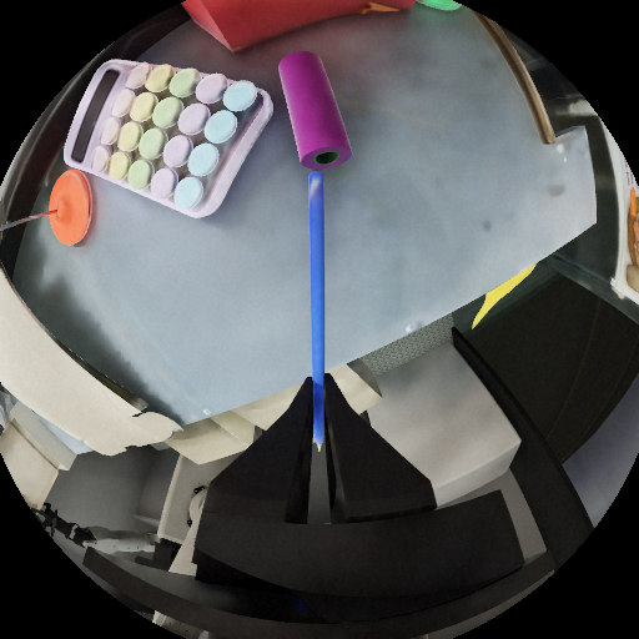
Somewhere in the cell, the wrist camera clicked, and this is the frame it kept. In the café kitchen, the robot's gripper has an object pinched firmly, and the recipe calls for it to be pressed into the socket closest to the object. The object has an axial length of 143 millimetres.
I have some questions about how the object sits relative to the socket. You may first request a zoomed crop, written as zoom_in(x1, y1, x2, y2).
zoom_in(240, 120, 380, 260)
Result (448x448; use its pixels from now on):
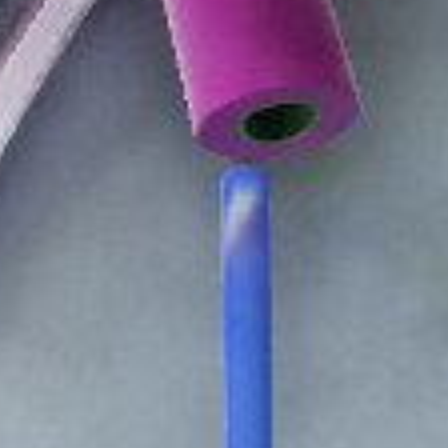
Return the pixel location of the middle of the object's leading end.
x=246, y=165
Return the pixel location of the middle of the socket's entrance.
x=279, y=123
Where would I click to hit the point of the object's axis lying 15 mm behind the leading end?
x=247, y=286
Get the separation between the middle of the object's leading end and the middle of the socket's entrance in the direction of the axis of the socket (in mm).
6.7
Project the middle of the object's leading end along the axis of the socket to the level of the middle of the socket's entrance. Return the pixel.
x=234, y=118
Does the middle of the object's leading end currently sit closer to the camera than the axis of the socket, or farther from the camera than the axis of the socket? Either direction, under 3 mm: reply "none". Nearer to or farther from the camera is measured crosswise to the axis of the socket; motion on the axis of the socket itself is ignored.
Closer
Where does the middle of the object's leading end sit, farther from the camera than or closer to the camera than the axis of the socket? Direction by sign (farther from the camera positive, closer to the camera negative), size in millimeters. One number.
-4.1
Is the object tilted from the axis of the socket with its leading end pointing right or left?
Right
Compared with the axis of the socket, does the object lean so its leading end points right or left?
Right
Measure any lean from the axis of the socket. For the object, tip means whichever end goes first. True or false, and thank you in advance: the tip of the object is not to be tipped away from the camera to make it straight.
False
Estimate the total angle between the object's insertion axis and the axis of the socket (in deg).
13.9
